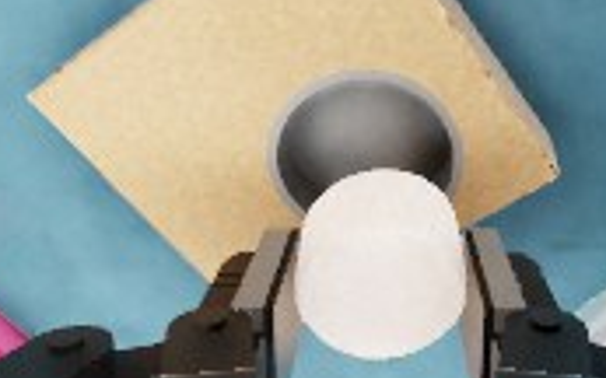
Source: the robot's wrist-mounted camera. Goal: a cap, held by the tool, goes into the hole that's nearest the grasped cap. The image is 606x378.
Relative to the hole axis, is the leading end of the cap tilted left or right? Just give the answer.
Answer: left

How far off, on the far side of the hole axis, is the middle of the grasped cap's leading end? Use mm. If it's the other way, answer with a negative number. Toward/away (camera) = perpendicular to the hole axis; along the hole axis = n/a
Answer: +11.4

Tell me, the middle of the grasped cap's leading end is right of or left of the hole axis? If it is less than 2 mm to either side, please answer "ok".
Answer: right

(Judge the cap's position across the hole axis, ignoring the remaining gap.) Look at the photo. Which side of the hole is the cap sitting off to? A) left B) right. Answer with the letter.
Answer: B

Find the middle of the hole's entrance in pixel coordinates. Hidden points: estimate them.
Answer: (364, 160)

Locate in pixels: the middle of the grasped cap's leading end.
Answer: (380, 234)

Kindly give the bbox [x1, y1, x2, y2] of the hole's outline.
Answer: [276, 79, 453, 234]

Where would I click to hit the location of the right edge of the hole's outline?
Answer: (452, 172)

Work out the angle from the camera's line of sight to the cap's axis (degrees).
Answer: 35 degrees

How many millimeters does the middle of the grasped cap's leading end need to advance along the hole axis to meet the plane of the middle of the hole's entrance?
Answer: 9.9 mm

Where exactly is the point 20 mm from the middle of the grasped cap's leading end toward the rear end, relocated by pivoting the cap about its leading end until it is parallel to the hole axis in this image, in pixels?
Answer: (373, 296)

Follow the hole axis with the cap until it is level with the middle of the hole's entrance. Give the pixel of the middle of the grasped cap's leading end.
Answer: (383, 208)

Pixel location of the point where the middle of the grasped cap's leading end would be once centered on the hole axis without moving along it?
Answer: (360, 184)
